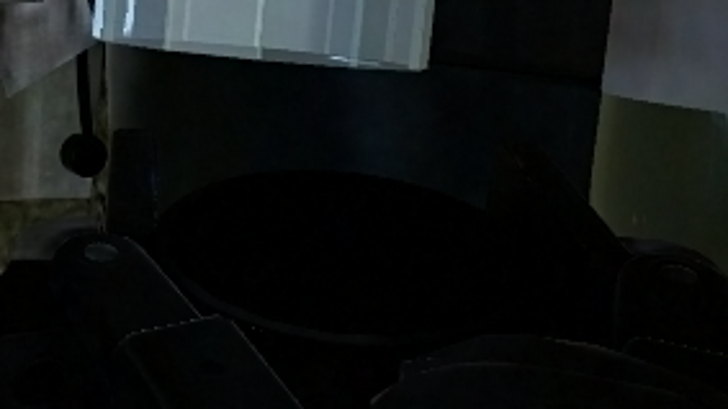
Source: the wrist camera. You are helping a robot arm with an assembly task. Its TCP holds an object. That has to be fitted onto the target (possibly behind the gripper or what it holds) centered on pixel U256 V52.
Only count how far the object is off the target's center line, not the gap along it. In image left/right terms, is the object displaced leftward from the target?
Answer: No
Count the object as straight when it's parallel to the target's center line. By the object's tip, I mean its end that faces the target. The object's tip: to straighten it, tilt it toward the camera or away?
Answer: Away, by 14°.
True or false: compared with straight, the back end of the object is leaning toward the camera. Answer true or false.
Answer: false
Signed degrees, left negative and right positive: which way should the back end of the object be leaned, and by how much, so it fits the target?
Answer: -2°
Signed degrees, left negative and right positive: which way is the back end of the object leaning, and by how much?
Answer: +2°
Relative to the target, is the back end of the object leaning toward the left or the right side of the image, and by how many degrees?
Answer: Toward the right side, 2 degrees
